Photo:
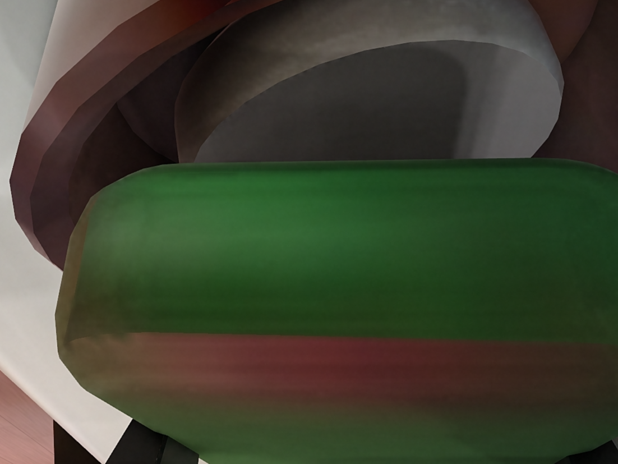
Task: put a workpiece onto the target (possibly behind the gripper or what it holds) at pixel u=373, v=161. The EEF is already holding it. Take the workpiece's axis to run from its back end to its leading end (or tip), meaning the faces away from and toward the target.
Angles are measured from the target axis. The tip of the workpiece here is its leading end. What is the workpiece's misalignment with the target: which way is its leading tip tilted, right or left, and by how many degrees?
Right, 13 degrees
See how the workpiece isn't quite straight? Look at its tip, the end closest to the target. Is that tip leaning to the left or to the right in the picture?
Right
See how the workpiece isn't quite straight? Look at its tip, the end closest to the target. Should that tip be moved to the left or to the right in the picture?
Left
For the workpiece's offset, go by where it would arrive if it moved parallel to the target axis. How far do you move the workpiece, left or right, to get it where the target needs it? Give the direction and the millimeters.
5.6 mm right
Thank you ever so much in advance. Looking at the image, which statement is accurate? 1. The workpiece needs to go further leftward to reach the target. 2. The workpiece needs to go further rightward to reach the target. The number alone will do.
2
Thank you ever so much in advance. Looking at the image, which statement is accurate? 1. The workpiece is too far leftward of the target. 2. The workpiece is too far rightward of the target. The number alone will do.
1
